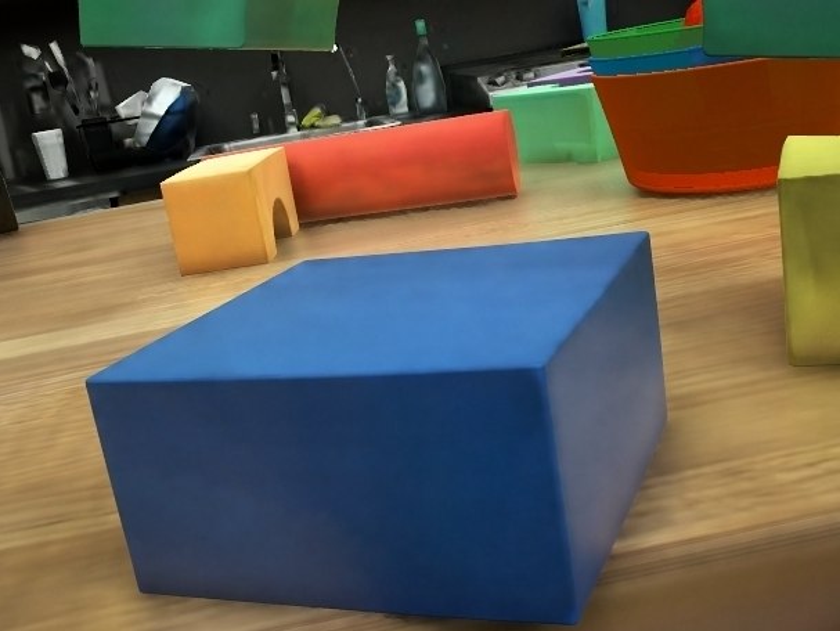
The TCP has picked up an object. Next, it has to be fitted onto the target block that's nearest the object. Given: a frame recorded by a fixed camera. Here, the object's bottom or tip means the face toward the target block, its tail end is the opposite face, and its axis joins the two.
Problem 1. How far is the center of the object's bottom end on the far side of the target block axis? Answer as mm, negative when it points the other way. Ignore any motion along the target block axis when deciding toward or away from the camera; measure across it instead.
+21.9
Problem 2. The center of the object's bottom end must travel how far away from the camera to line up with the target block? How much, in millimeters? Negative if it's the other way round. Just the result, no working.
-21.9
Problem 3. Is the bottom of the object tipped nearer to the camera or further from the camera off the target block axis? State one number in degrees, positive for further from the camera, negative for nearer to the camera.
-1
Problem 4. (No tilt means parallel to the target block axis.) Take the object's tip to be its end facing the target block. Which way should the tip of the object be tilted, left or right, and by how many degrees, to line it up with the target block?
Right, 10 degrees
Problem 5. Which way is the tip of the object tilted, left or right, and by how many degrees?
Left, 10 degrees
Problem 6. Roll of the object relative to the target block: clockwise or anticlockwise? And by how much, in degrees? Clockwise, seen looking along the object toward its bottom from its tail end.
0°
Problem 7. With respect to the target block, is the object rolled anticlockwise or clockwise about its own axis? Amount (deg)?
0°
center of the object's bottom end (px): [485, 53]
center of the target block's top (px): [392, 298]
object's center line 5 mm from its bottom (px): [486, 24]
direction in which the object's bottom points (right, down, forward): [-0.02, 0.97, 0.25]
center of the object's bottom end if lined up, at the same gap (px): [354, 80]
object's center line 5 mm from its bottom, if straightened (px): [481, 24]
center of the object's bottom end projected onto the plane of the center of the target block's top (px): [513, 251]
